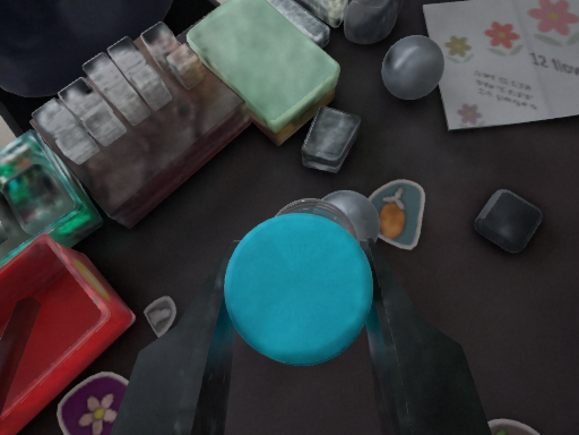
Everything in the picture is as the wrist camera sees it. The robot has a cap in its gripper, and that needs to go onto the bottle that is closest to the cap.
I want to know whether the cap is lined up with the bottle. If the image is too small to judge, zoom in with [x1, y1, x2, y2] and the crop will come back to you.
[180, 115, 500, 435]
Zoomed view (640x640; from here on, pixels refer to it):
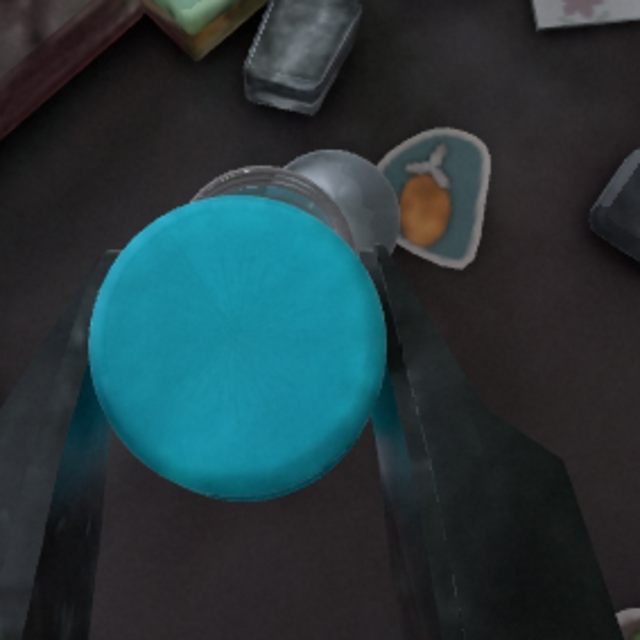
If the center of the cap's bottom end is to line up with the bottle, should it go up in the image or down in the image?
up
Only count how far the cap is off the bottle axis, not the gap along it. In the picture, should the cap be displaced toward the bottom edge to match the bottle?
No
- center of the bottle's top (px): [260, 248]
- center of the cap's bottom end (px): [242, 355]
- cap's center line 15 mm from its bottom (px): [235, 337]
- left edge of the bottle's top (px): [172, 250]
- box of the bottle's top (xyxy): [174, 165, 350, 338]
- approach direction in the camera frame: [0.07, 0.31, 0.95]
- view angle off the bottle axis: 14°
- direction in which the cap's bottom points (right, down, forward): [0.07, 0.31, 0.95]
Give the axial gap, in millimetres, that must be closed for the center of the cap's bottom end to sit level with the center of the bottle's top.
Unclear when looking along the axis: probably 1 to 12 mm. A look from the side would settle it.
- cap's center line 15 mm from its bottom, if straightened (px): [235, 338]
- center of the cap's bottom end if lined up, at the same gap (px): [259, 230]
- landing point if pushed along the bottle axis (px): [245, 363]
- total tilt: 0°
